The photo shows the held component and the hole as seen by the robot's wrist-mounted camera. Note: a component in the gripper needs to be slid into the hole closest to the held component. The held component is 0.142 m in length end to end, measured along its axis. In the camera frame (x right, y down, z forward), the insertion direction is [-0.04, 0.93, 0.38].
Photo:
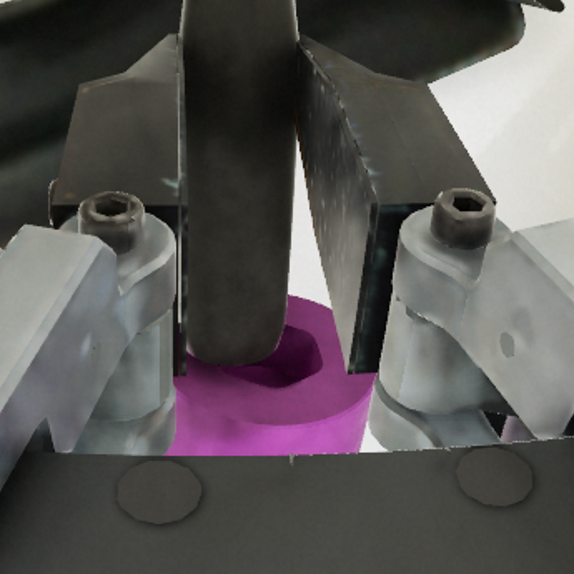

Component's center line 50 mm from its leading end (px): [238, 55]
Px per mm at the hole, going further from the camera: 3.5
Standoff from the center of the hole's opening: 1.2 mm
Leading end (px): [229, 345]
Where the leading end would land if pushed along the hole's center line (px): [229, 351]
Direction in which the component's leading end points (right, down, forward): [0.00, 0.95, 0.31]
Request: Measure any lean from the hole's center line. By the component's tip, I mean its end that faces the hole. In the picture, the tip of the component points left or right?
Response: right
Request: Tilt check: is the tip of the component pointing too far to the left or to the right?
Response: right
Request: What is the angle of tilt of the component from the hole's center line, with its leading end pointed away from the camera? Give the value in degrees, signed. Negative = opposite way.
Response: -3
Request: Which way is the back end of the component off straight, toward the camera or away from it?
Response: Away from the camera, by 3°.
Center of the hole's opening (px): [268, 351]
